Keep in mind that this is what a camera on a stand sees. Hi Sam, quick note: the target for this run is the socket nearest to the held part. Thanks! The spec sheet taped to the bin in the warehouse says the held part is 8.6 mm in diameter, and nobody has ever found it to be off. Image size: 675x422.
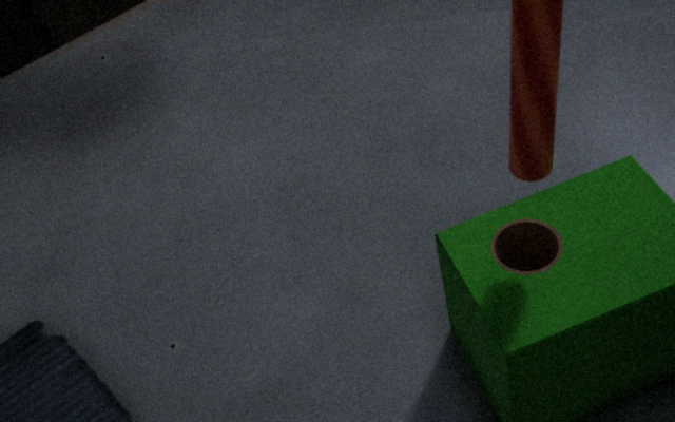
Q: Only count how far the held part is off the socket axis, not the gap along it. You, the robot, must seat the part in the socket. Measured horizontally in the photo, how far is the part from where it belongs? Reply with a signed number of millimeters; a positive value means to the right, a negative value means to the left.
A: +1 mm
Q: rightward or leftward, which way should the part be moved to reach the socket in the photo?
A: leftward
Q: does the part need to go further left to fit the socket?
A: yes
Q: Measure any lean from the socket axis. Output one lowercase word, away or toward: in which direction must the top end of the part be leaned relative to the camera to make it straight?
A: toward
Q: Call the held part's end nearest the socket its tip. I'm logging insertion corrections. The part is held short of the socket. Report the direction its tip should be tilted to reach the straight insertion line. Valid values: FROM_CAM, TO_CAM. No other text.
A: FROM_CAM
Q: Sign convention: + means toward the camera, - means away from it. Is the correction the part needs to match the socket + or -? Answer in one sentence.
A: The correction is +.
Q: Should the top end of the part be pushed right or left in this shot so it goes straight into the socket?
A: Left.
